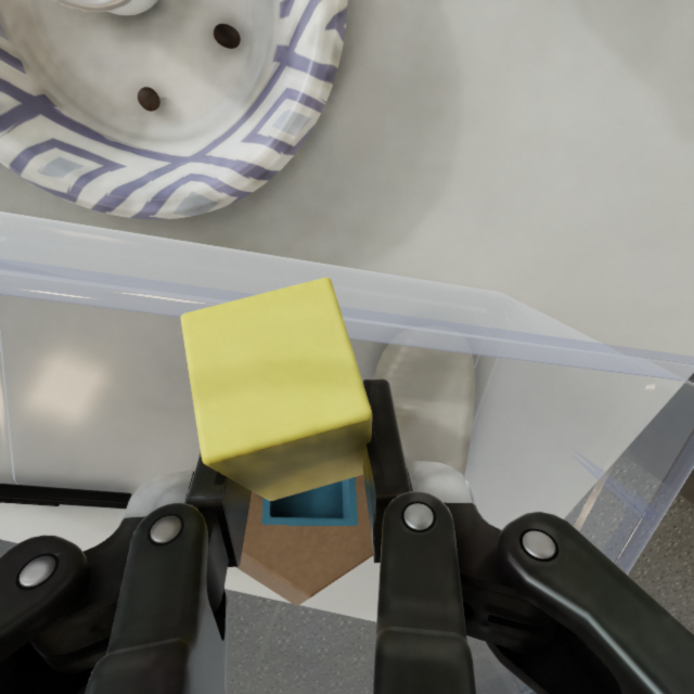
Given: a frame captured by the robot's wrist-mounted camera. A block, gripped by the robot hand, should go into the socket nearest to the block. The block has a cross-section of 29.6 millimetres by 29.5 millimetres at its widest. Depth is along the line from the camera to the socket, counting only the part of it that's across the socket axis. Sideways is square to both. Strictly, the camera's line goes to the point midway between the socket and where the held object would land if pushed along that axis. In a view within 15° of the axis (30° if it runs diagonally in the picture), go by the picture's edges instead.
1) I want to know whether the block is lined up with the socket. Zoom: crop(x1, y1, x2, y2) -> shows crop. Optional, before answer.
crop(130, 274, 550, 694)
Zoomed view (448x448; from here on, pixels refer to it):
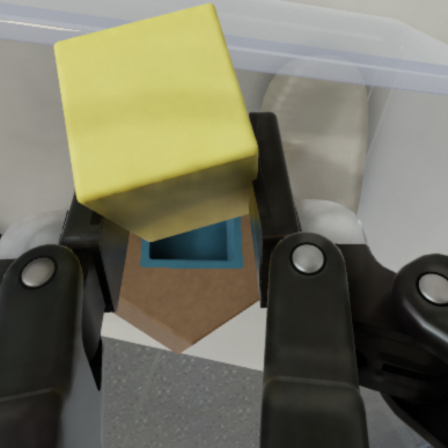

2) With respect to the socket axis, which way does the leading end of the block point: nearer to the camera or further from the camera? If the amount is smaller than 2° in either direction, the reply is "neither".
further

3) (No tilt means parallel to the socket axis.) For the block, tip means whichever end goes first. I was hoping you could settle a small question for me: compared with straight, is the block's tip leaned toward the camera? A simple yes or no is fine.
No

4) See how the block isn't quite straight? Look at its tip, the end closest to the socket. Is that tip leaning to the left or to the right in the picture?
Right

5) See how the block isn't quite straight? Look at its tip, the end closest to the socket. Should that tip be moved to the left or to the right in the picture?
Left

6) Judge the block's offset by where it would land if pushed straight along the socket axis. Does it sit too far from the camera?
No.

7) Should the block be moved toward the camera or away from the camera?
away from the camera

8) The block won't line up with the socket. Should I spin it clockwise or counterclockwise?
Spin it 14° clockwise.

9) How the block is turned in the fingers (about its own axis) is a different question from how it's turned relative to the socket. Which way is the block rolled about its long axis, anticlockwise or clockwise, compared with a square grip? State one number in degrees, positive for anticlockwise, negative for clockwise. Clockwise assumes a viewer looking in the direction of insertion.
13
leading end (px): (189, 174)
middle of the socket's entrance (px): (192, 216)
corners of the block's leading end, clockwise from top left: (127, 138), (227, 111), (256, 212), (148, 243)
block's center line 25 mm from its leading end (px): (177, 149)
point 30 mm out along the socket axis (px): (207, 191)
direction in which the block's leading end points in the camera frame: [0.04, 0.40, 0.92]
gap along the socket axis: 77.6 mm
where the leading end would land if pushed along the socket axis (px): (156, 249)
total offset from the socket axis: 20.1 mm
